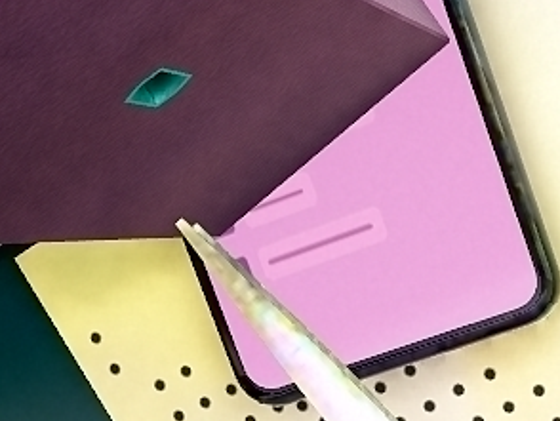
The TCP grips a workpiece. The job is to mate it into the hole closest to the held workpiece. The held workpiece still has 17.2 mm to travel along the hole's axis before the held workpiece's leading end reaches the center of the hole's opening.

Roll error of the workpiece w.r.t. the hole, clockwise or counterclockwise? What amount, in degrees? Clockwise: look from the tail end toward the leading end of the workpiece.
clockwise, 12 degrees

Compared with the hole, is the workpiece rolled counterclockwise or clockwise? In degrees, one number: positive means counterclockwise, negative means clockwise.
-12

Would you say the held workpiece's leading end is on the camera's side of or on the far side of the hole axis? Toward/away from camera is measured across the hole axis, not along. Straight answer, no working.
far side

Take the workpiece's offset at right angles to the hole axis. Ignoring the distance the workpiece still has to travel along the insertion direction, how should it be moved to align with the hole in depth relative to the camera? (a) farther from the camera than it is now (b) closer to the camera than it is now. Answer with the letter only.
b

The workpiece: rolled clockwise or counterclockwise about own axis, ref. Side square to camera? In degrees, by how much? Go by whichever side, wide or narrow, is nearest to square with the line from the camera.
counterclockwise, 12 degrees

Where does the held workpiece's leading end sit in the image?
(186, 223)

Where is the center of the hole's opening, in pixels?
(158, 88)

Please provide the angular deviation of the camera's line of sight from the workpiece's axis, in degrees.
71 degrees

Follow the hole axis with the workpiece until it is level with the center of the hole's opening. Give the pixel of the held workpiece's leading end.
(114, 126)

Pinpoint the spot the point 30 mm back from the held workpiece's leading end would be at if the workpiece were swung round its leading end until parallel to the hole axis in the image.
(309, 388)
